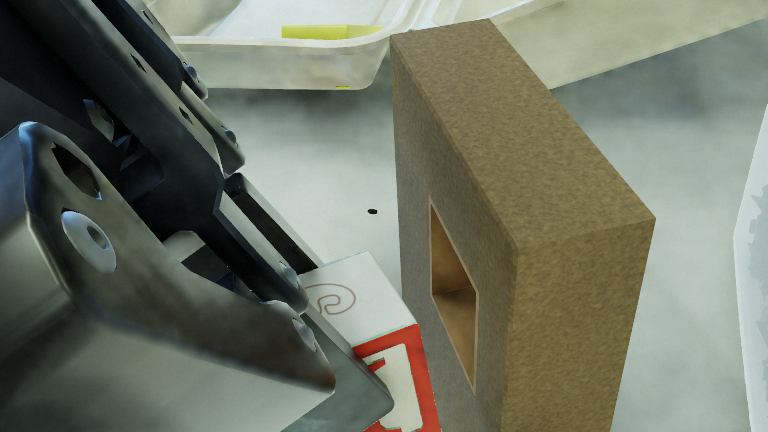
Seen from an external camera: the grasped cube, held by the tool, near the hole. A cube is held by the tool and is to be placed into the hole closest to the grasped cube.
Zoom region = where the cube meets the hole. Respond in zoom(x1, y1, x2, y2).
zoom(270, 82, 620, 432)
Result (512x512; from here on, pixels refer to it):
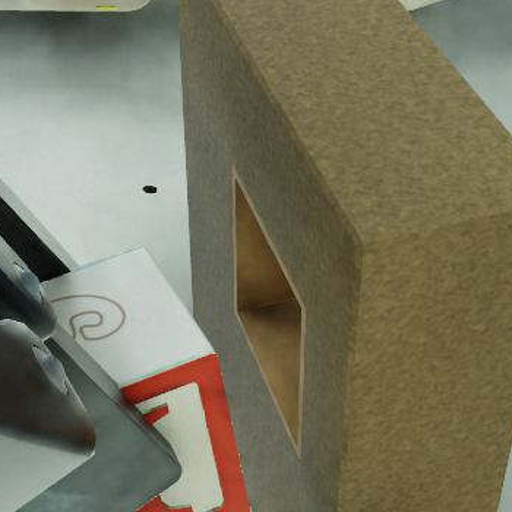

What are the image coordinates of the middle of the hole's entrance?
[265, 310]

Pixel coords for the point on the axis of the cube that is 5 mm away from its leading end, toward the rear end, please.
[164, 386]

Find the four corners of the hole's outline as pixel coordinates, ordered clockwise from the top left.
[235, 176], [301, 308], [297, 447], [237, 312]

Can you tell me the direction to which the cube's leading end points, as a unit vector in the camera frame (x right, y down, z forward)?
[0.93, -0.32, 0.19]

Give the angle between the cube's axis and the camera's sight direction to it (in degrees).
80°

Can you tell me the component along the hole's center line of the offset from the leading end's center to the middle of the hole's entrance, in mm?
15.6 mm

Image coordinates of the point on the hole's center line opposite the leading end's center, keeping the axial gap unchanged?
[171, 332]

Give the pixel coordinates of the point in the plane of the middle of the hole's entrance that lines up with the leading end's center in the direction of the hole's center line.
[299, 349]

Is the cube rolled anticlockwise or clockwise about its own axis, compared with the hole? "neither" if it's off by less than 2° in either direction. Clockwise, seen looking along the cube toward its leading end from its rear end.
Anticlockwise

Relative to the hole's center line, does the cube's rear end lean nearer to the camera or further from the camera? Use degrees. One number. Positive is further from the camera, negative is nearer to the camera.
-1

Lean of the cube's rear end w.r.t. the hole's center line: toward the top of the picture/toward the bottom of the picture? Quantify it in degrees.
Down, 8°

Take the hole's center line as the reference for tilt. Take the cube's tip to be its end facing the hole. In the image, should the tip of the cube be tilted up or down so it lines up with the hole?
down

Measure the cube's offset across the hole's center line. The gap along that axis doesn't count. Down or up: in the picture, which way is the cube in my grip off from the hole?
down

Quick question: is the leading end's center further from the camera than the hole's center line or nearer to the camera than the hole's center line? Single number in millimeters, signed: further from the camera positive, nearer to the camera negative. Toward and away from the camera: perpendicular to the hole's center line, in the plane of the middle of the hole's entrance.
-15.2

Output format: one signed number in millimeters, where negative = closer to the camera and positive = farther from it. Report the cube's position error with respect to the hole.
-15.2
